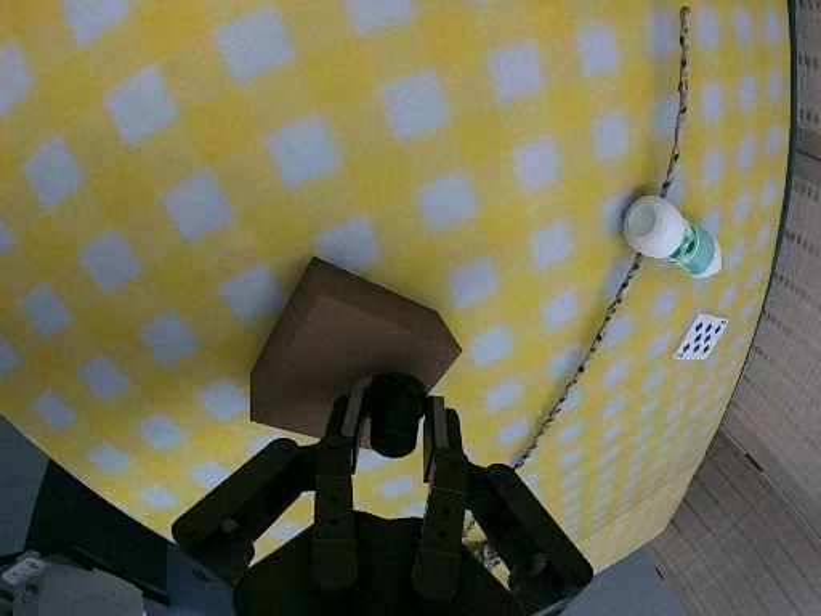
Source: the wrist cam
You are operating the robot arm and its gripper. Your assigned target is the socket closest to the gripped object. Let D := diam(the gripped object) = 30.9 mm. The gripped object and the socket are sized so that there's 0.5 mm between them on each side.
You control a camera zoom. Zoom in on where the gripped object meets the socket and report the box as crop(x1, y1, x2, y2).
crop(290, 300, 460, 470)
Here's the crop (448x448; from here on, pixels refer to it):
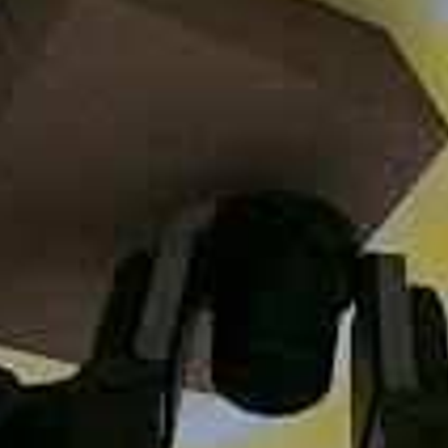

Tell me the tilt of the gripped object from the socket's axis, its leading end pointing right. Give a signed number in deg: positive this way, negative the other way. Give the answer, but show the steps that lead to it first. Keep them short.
Leading end at [282, 250]
30 mm back along its center line: [271, 370]
If it were straight, that would be at [329, 369]
The difference has a component of 55.4 px left
At about 5.97 px/mm, that's 55.4 / 5.97 = 9.3 mm
Its tail end leans asin(9.3 / 30) = 18° that way, so its leading end points right
Final answer: 18

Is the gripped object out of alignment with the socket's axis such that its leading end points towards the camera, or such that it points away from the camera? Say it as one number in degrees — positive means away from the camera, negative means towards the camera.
7

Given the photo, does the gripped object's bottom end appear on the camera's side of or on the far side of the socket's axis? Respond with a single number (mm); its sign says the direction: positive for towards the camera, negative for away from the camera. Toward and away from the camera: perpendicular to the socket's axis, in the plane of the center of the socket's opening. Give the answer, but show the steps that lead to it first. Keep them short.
Leading end at [282, 250], socket at [228, 255]
Gap along the axis ≈ 9.5 mm
Pushed straight in, it lands at [269, 217]
Its miss has a component of 22.9 px towards the camera
Scale that way ≈ 3.57 px/mm
Offset = 22.9 / 3.57 = 6.4 mm
Final answer: 6.4

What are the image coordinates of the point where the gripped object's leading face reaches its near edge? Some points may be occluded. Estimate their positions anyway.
[264, 187]

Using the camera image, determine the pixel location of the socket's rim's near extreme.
[207, 200]

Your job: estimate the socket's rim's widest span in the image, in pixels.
162 px

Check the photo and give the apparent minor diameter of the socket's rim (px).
111 px

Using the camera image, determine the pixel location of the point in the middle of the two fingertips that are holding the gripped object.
[277, 303]

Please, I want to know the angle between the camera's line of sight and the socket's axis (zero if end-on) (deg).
46°

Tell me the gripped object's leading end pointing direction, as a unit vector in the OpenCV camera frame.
[0.04, -0.51, 0.86]
